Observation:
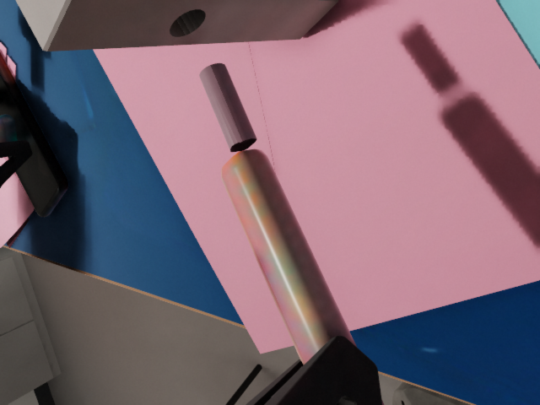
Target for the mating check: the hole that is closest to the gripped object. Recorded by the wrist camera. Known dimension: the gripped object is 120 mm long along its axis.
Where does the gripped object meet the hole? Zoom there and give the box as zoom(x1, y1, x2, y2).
zoom(80, 0, 310, 230)
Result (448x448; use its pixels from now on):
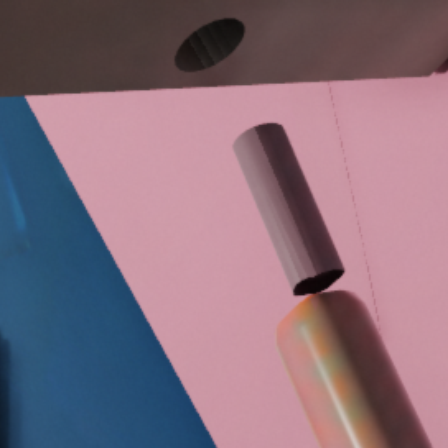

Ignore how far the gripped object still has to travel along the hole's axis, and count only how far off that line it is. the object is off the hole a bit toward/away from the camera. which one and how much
away, 7.4 mm

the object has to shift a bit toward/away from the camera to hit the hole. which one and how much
toward, 7.4 mm

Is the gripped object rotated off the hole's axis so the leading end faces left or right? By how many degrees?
5 deg right

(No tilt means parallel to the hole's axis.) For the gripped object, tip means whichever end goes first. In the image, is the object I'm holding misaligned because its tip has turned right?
Yes

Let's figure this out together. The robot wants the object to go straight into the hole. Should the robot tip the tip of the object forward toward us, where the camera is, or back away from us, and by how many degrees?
Forward toward us, 7 degrees.

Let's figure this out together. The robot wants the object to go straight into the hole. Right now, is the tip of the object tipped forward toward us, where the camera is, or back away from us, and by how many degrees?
Back away from us, 7 degrees.

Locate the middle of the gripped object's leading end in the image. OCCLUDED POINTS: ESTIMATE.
[258, 138]

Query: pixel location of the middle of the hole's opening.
[210, 45]

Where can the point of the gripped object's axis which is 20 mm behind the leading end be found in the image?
[307, 246]

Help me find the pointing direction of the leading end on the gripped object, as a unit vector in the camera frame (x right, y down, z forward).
[-0.40, -0.89, 0.21]

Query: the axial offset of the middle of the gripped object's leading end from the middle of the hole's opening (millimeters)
13.5

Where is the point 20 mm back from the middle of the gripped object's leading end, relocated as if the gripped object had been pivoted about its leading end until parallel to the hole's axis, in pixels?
[320, 245]

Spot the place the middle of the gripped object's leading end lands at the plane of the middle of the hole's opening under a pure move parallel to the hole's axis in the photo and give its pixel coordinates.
[217, 67]
